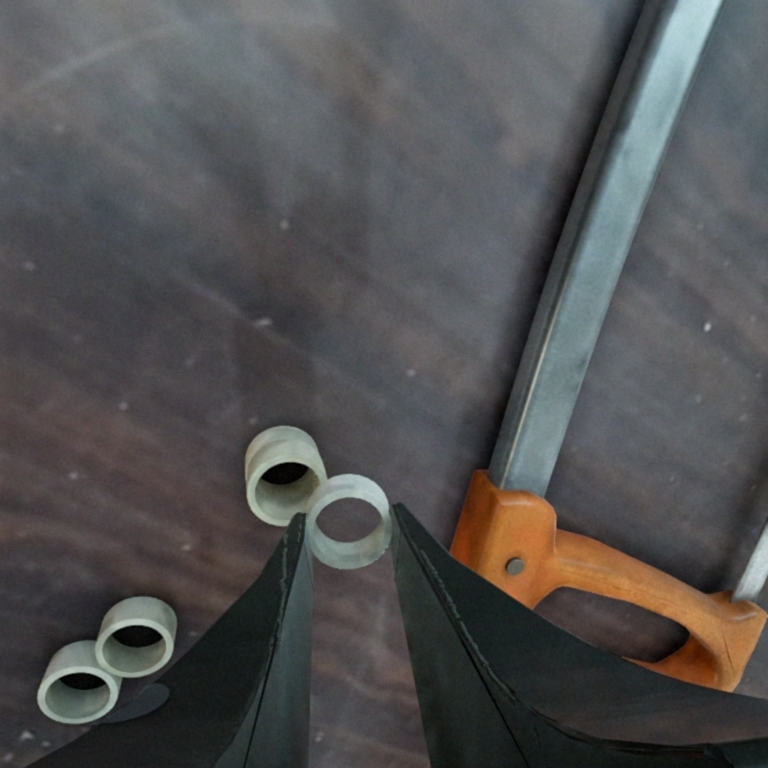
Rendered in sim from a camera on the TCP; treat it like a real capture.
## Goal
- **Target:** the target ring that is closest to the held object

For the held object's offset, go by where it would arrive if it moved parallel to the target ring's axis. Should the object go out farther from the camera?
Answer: No

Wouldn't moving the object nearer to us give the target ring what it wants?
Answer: Yes

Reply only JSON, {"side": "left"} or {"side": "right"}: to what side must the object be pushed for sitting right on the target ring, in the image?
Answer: {"side": "left"}

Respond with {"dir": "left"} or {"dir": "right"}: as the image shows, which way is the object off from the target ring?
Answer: {"dir": "right"}

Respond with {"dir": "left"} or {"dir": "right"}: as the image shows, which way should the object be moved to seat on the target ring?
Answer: {"dir": "left"}

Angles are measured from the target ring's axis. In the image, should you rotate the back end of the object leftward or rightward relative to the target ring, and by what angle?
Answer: Rightward, 6.8°

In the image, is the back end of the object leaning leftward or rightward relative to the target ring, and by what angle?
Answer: Leftward, 6.8°

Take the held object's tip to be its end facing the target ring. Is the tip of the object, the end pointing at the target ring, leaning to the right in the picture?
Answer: Yes

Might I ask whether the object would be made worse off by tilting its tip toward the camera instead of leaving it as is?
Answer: No

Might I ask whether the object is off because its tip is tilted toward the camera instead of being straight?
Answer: No

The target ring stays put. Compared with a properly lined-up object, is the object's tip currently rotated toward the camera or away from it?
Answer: The tip is rotated 7.1° away from the camera.
